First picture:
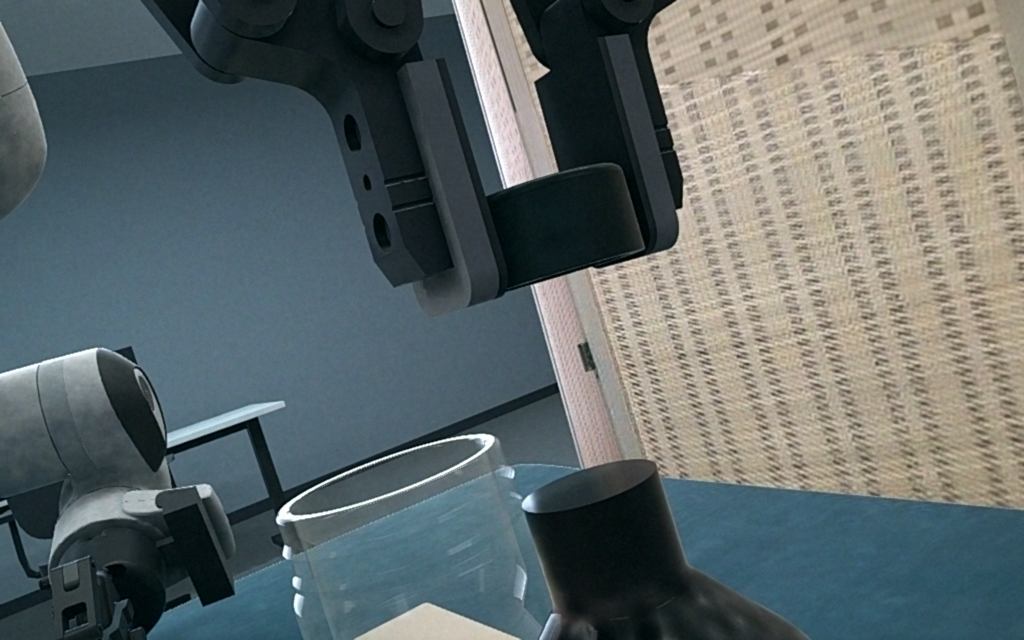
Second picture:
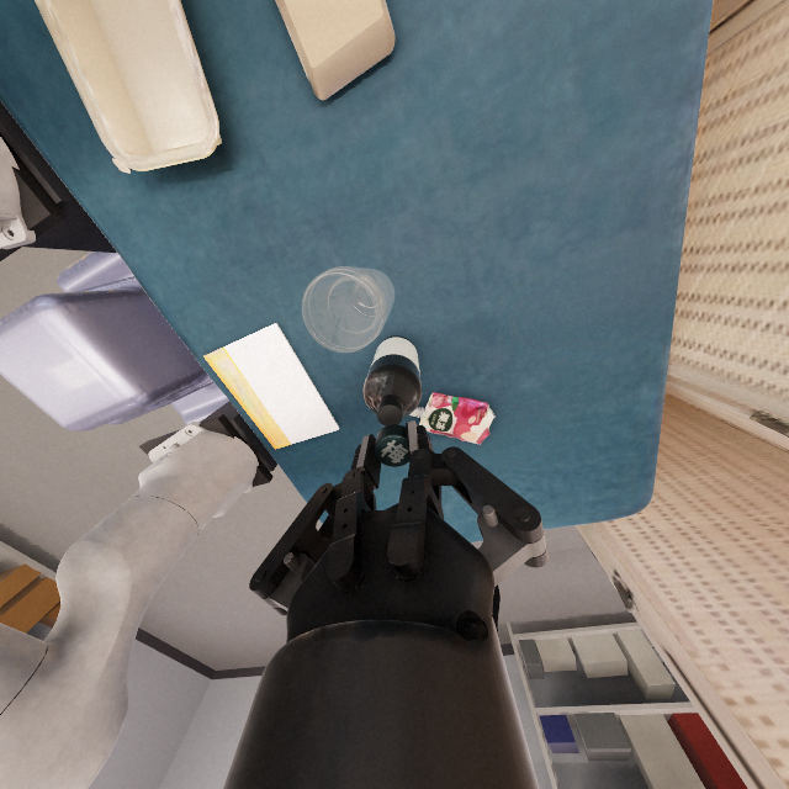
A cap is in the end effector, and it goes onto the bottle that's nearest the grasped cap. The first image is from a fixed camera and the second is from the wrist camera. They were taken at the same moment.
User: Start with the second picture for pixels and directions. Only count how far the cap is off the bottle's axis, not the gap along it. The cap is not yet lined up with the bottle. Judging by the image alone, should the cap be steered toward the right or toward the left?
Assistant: Toward the left

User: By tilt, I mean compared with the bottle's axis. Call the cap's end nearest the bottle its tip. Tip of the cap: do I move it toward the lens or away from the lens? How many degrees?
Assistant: Toward the lens, 2°

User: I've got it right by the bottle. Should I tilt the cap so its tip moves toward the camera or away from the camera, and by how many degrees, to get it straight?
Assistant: Tip toward the camera, 2°

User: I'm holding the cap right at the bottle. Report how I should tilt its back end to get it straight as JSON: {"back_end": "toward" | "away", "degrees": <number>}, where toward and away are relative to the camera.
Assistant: {"back_end": "away", "degrees": 2}
